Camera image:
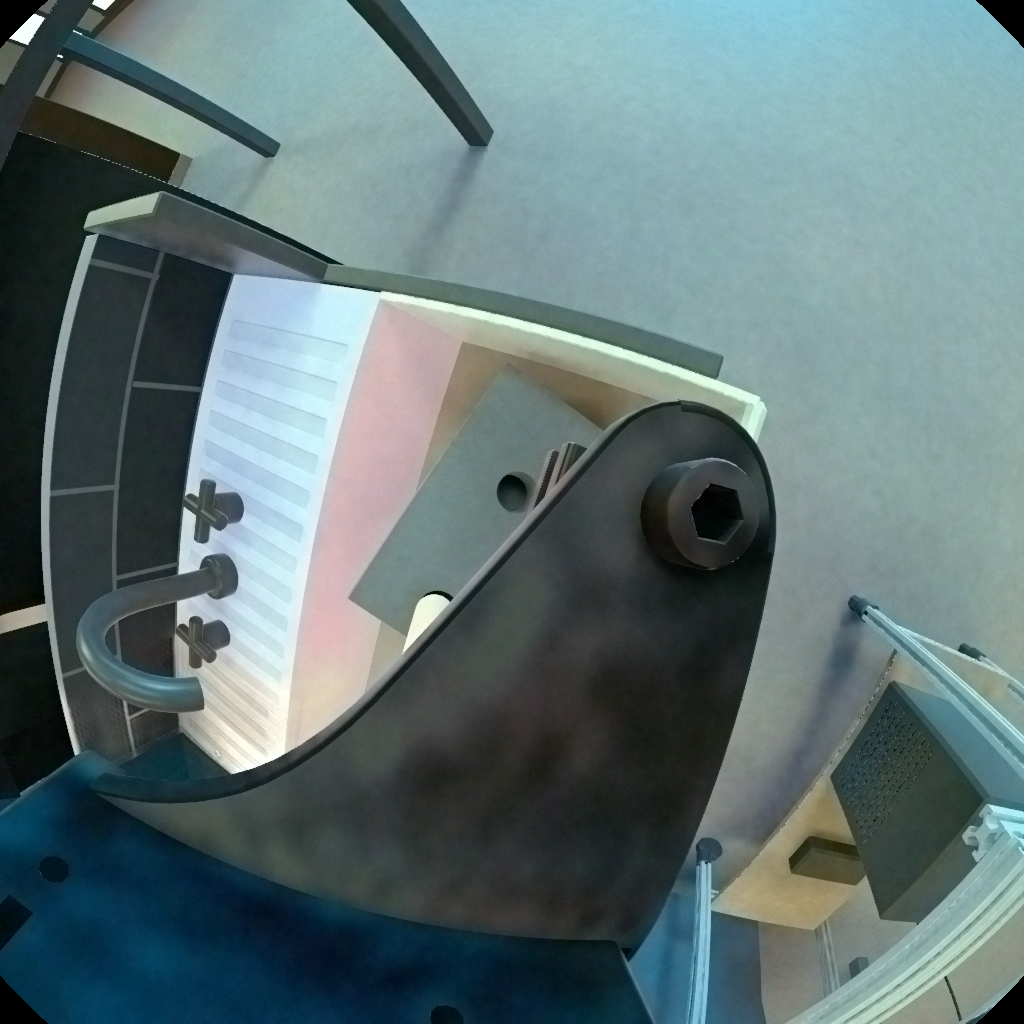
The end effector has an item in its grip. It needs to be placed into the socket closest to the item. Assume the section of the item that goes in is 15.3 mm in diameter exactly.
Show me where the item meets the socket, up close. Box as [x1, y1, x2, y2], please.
[390, 550, 510, 670]
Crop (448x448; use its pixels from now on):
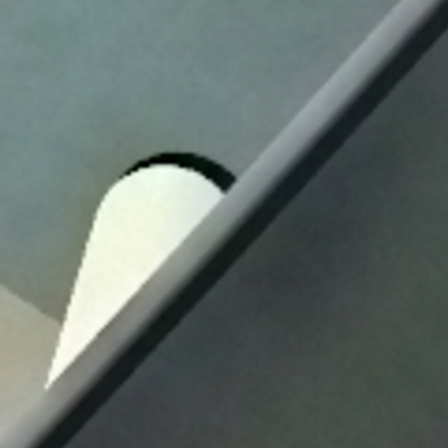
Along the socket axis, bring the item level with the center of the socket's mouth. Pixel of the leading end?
(167, 189)
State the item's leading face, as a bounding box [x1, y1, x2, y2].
[93, 164, 236, 303]
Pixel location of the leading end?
(165, 235)
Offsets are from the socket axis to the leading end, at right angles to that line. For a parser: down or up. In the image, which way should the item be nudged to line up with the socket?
down
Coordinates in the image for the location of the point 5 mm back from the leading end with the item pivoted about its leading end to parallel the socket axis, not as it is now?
(164, 246)
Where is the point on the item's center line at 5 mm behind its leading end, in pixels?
(164, 245)
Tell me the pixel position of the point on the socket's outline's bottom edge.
(179, 302)
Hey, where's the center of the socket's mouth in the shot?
(177, 227)
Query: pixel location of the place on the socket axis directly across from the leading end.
(177, 277)
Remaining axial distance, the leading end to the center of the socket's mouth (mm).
Hard to tell from nearly end-on: about 15 to 37 mm. A look from the side would help.
